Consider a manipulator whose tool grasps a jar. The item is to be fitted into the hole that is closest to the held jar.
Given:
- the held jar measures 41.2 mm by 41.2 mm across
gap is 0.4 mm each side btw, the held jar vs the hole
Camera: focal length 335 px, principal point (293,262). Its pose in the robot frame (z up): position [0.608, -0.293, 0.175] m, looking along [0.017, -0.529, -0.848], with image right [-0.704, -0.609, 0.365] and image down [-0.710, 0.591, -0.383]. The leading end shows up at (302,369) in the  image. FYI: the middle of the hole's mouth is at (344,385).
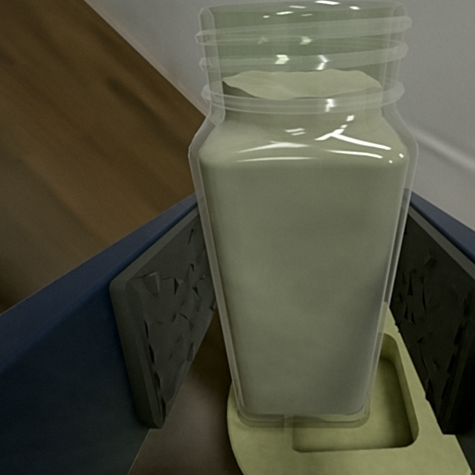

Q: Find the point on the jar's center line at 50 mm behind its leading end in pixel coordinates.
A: (302,247)
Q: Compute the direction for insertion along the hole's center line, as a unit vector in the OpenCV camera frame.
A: [0.17, 0.75, 0.64]
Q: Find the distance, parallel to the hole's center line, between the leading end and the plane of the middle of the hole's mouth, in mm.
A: 7 mm
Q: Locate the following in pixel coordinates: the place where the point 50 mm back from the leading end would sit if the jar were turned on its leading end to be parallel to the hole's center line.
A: (272,260)
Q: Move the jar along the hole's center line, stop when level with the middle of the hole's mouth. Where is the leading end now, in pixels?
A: (306,381)
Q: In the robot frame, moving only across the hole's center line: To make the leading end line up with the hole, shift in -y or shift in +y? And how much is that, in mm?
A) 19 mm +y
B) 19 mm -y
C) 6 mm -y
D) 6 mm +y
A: C
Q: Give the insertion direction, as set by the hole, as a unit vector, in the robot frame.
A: [-0.64, 0.00, -0.77]
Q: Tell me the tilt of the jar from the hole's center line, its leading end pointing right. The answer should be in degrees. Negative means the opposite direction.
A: -9.4
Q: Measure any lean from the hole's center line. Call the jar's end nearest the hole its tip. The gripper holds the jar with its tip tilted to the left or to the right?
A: The tip is tilted to the left.
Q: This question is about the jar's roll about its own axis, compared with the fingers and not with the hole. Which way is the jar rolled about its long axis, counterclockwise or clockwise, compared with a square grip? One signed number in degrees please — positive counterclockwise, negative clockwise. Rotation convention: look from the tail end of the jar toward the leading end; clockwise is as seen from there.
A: 0.8
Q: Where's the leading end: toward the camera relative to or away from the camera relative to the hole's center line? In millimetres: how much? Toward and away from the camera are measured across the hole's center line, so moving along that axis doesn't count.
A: Away, 5 mm
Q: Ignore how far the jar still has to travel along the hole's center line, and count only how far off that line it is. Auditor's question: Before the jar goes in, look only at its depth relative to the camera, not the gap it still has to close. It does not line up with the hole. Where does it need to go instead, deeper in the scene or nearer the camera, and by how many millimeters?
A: Nearer the camera, 5 mm
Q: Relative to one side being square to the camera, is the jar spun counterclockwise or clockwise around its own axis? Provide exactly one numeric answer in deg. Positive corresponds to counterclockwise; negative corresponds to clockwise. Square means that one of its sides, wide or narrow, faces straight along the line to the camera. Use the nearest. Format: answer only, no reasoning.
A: 0.2
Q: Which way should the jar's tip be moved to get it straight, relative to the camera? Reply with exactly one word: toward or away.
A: away
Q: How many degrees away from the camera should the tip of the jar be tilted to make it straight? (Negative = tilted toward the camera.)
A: 4.6°
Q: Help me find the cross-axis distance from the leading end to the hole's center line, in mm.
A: 14 mm
